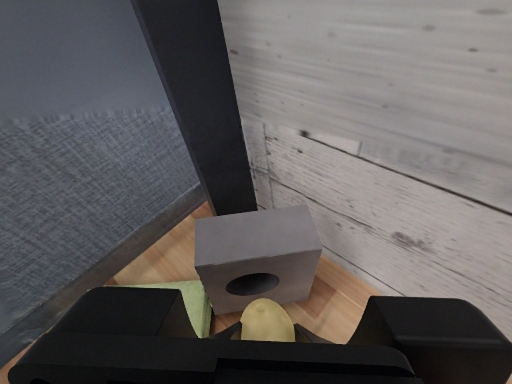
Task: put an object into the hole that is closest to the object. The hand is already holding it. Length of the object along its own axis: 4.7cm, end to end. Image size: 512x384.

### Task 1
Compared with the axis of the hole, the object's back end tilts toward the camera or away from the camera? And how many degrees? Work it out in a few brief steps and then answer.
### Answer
Leading end at [258, 299]
20 mm back along its center line: [266, 335]
If it were straight, that would be at [264, 335]
The difference has a component of 1.6 px away from the camera
At about 0.49 px/mm, that's 1.6 / 0.49 = 3.3 mm
Its back end leans asin(3.3 / 20) = 9° that way, so its leading end points toward the camera
Final answer: 9 deg away
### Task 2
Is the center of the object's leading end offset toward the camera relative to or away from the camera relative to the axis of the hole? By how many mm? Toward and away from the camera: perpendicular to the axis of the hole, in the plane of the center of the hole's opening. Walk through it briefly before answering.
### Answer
Leading end at [258, 299], hole at [252, 285]
Gap along the axis ≈ 11.5 mm
Pushed straight in, it lands at [256, 281]
Its miss has a component of 3.4 px toward the camera
Scale that way ≈ 0.66 px/mm
Offset = 3.4 / 0.66 = 5.2 mm
Final answer: 5.2 mm toward
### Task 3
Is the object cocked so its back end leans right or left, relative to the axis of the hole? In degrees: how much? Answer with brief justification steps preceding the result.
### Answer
Leading end at [258, 299]
20 mm back along its center line: [266, 335]
If it were straight, that would be at [264, 335]
The difference has a component of 2.1 px right
At about 1.78 px/mm, that's 2.1 / 1.78 = 1.2 mm
Its back end leans asin(1.2 / 20) = 3° that way, so its leading end points left
Final answer: 3 deg right
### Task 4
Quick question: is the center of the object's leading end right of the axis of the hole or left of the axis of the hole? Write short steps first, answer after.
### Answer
Leading end at [258, 299], hole at [252, 285]
Gap along the axis ≈ 11.5 mm
Pushed straight in, it lands at [256, 281]
Its miss has a component of 3.7 px right
Scale that way ≈ 1.55 px/mm
Offset = 3.7 / 1.55 = 2.4 mm
Final answer: Right
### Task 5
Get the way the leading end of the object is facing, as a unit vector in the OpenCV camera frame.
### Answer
[-0.21, -0.80, 0.55]
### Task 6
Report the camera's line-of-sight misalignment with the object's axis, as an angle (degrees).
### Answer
79
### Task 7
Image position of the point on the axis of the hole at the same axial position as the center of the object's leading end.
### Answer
[255, 302]
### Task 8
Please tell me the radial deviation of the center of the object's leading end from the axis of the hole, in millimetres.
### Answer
5.7
